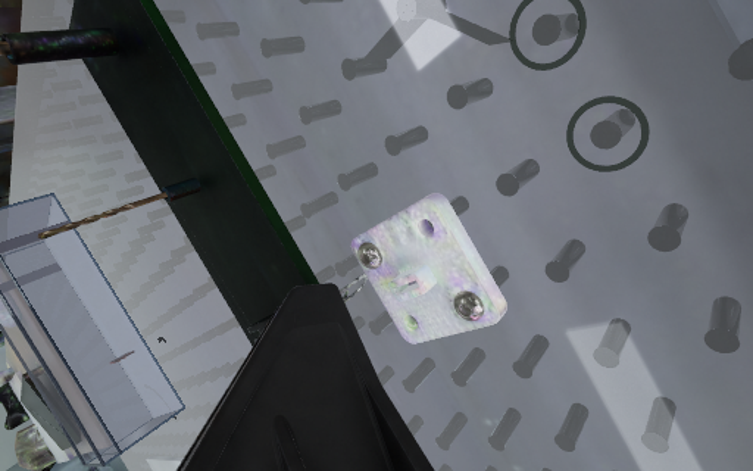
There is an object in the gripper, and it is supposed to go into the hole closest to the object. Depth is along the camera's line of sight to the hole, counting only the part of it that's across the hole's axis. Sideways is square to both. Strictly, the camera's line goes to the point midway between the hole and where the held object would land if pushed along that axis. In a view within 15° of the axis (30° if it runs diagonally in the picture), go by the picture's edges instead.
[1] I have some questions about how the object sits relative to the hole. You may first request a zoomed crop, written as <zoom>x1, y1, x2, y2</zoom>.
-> <zoom>310, 190, 460, 340</zoom>
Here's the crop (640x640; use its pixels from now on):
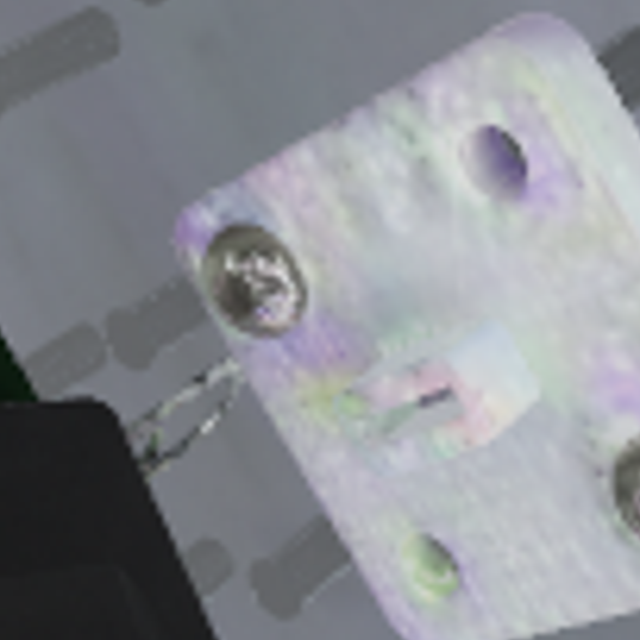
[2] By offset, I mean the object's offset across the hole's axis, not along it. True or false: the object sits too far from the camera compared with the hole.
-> True
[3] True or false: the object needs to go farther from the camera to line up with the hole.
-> False
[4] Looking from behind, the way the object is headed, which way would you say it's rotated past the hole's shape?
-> Counterclockwise.
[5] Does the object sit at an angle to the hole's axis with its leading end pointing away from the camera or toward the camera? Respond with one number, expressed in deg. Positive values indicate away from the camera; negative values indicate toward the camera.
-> 0
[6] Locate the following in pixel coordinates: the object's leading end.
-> [237, 382]
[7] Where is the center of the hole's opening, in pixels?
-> [408, 419]
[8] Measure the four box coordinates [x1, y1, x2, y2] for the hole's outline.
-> [354, 385, 466, 450]
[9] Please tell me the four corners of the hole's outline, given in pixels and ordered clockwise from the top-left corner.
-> [354, 422], [449, 385], [466, 415], [370, 450]
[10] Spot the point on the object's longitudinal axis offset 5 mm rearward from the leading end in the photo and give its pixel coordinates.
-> [189, 417]
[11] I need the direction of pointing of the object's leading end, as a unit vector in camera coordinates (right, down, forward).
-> [0.61, -0.37, 0.70]
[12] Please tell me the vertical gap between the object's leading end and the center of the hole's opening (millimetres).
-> 9 mm
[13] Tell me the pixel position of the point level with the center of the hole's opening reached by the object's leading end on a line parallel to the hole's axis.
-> [318, 325]
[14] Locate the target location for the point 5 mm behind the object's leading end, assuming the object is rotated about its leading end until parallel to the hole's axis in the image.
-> [188, 417]
